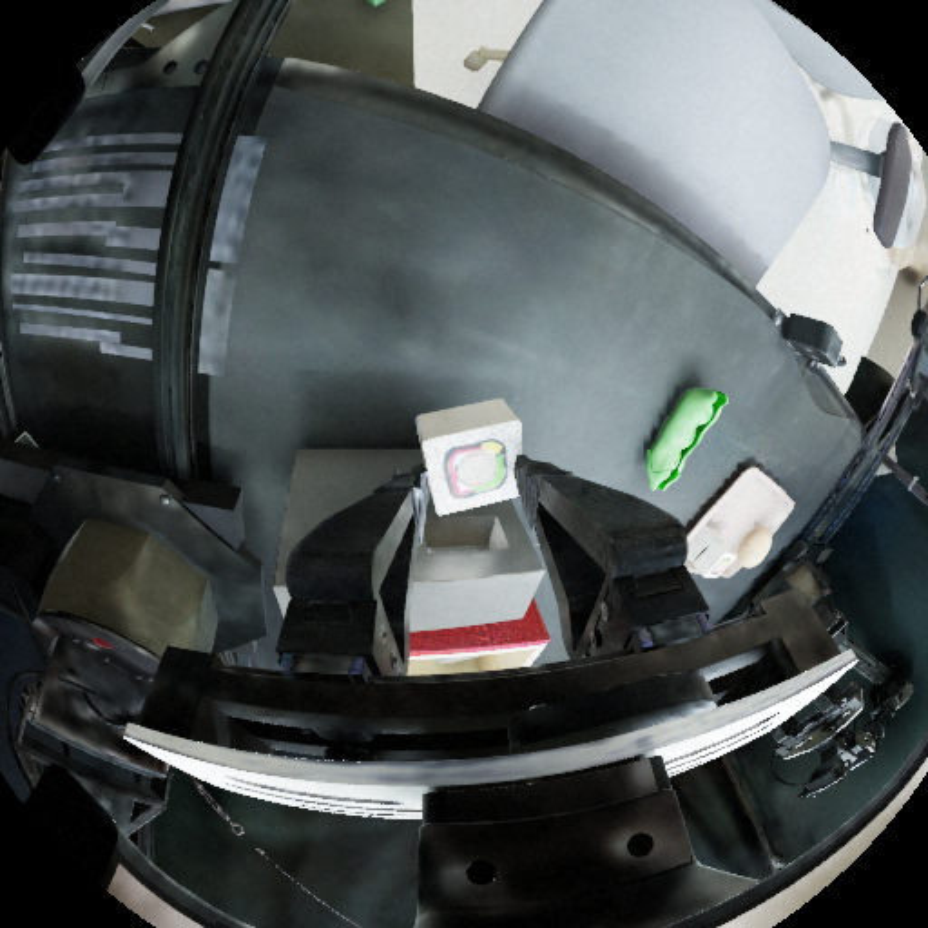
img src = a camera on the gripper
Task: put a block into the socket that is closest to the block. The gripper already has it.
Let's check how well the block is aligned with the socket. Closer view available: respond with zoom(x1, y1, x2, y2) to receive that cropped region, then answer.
zoom(330, 390, 550, 610)
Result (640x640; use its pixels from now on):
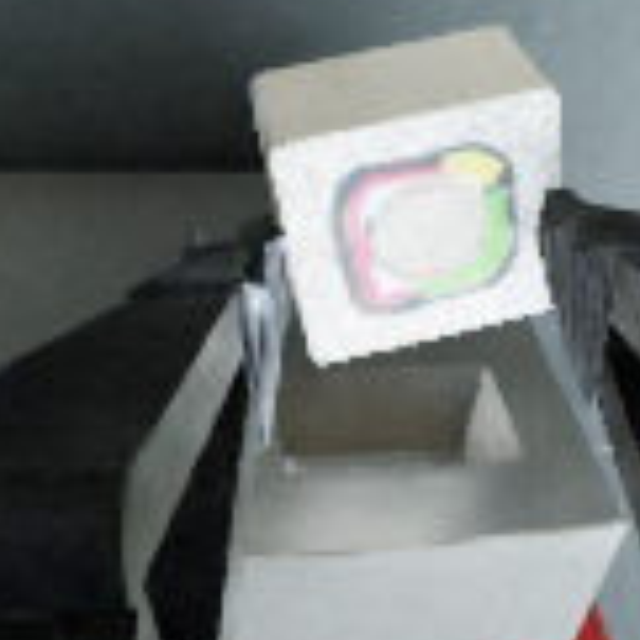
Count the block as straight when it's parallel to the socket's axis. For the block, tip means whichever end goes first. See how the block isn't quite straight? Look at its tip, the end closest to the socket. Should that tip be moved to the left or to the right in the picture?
Left
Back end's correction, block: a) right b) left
a
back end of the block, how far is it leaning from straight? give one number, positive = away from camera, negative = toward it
-3°
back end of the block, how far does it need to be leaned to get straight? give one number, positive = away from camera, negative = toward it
+3°
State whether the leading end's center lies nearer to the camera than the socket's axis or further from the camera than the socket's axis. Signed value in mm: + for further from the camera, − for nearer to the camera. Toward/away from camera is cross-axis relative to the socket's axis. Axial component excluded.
-0.1
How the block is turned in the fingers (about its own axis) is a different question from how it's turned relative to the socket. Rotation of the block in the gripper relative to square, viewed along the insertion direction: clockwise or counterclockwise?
Counterclockwise
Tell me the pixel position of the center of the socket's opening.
(393, 416)
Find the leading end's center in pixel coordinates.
(422, 294)
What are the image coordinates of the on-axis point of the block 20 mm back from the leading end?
(410, 183)
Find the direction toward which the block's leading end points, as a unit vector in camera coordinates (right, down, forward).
[0.10, 0.81, 0.57]
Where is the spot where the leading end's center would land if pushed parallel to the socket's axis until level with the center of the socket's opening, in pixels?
(395, 416)
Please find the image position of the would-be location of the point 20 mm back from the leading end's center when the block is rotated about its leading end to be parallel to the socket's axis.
(447, 183)
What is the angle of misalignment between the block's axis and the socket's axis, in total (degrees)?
15
